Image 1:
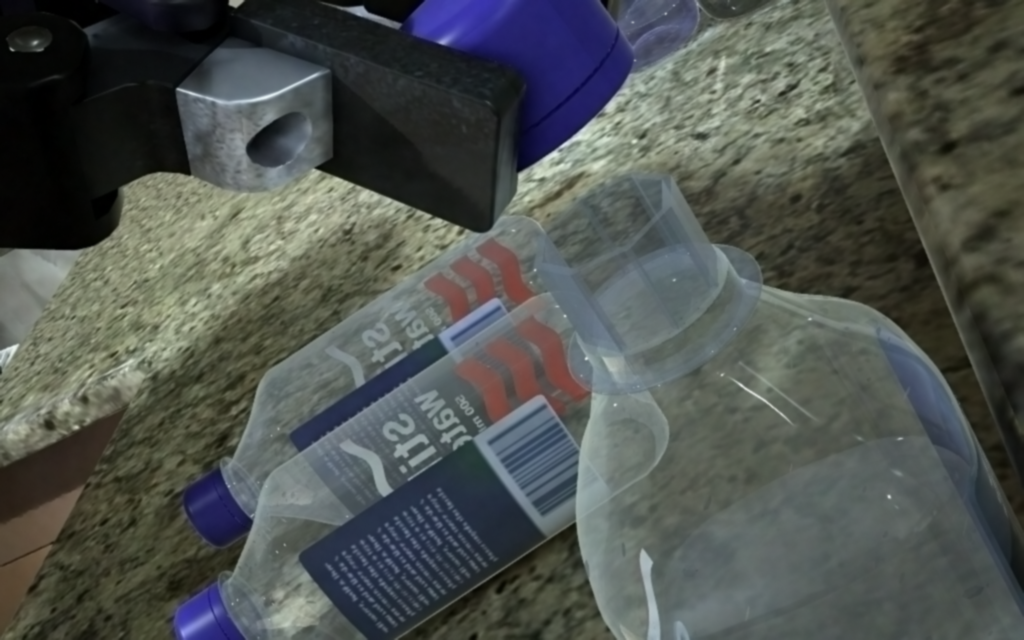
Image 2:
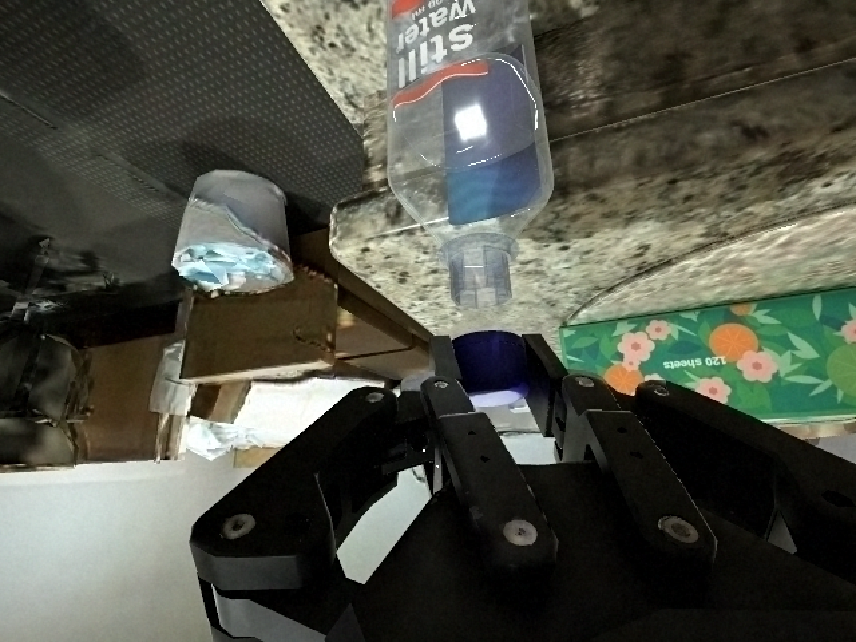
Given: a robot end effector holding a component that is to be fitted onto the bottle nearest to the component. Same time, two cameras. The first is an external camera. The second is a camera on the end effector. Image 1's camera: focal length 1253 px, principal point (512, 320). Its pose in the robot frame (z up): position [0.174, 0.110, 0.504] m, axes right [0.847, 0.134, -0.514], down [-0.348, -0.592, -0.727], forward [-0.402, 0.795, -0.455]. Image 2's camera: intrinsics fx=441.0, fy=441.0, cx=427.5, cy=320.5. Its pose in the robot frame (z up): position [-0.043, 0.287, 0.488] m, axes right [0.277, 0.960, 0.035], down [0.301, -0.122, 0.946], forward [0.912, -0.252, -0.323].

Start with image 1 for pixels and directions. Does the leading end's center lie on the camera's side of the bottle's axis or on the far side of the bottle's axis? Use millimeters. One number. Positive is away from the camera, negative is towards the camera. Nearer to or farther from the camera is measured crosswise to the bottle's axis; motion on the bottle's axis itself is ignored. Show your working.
Image 1: leading end at (547, 114), bottle at (601, 221)
Image 2: leading end at (485, 345), bottle at (481, 298)
Let g be the gap along the axis, d the offset away from image 1's camera, and s the offset to the right in image 1
s ≈ 1.6 mm
In image 1 it looks 16.4 mm out along the axis: 0.9 g + 0.43 d = 16.4
In image 2 it looks -0.1 mm across the axis (right is positive): 0.88 d + 0.47 s = -0.1
Solving: g = 18.7 mm, d = -1.0 mm
Final answer: -1.0

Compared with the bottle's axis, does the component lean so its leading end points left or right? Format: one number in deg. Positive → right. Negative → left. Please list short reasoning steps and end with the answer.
Leading end at (547, 114)
10 mm back along its center line: (503, 57)
If it were straight, that would be at (510, 54)
The difference has a component of 6.8 px left
At about 7.5 px/mm, that's 6.8 / 7.5 = 0.9 mm
Its tail end leans asin(0.9 / 10) = 5° that way, so its leading end points right
Final answer: 5

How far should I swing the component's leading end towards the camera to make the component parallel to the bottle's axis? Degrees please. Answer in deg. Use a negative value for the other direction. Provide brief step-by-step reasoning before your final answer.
If it were straight, the component would be seen about 70° from end-on
It's seen about 73° from end-on
Its tail end leans 73 - 70 = 3° away from the camera, so its leading end points towards the camera
Final answer: -3

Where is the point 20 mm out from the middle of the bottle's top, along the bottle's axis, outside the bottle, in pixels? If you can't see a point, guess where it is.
(531, 110)

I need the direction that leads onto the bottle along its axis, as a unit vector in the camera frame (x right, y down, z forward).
[0.51, 0.73, 0.45]

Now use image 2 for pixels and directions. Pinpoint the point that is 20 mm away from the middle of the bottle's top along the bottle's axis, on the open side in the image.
(485, 347)

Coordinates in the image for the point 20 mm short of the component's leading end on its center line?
(489, 397)

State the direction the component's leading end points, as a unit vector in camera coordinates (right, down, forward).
[-0.03, -0.91, 0.42]

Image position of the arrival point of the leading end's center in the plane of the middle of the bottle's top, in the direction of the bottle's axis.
(481, 299)

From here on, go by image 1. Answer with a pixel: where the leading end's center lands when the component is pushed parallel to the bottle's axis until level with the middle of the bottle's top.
(612, 218)
